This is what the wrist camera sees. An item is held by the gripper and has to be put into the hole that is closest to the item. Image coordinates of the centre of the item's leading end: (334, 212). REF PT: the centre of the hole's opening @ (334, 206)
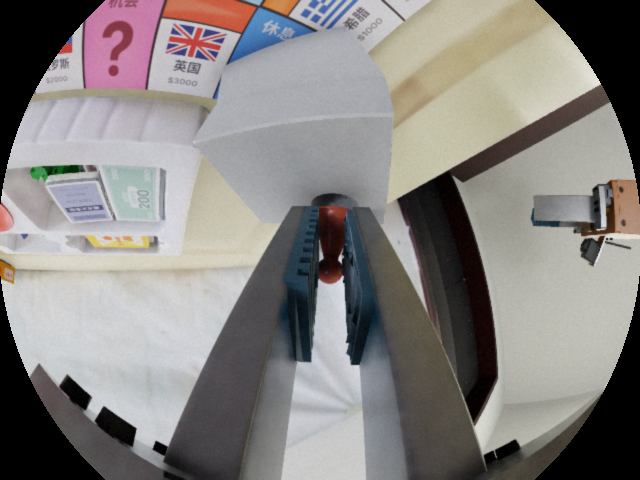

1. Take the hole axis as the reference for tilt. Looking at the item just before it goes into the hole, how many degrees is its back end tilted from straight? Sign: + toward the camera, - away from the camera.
-13.4°

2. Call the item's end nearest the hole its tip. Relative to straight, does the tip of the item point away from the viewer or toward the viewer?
toward
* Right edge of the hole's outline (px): (358, 209)
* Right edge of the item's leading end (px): (357, 214)
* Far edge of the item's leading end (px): (334, 218)
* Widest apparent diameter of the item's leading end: 45 px
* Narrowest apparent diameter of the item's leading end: 13 px
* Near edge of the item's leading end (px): (335, 205)
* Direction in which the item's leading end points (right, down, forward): [0.10, -0.98, 0.15]
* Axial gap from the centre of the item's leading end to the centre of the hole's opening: 3.7 mm
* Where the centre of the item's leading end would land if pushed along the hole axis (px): (335, 204)
